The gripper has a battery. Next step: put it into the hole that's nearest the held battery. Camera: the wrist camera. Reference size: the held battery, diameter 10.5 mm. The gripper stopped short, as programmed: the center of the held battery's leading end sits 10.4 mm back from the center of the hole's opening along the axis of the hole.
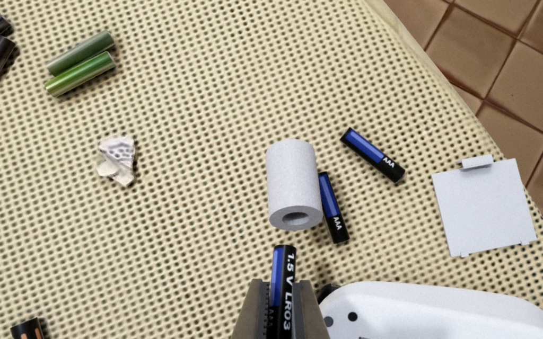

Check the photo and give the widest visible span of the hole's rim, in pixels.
28 px
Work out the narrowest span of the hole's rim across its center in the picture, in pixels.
13 px
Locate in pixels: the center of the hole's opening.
(296, 218)
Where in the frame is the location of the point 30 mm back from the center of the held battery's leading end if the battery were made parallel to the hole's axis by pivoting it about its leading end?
(289, 314)
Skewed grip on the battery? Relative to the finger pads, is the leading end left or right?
Right
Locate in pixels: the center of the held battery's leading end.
(285, 247)
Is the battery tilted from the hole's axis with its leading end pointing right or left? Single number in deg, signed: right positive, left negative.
8
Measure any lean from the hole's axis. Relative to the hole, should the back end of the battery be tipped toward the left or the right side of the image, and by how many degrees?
Toward the right side, 8 degrees
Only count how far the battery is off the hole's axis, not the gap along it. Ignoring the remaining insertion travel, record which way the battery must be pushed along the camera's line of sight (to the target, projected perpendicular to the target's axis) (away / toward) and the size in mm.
Toward, 7 mm
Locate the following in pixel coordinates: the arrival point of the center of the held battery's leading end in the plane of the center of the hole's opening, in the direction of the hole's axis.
(283, 226)
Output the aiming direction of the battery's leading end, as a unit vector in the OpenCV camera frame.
[0.08, -0.86, 0.50]
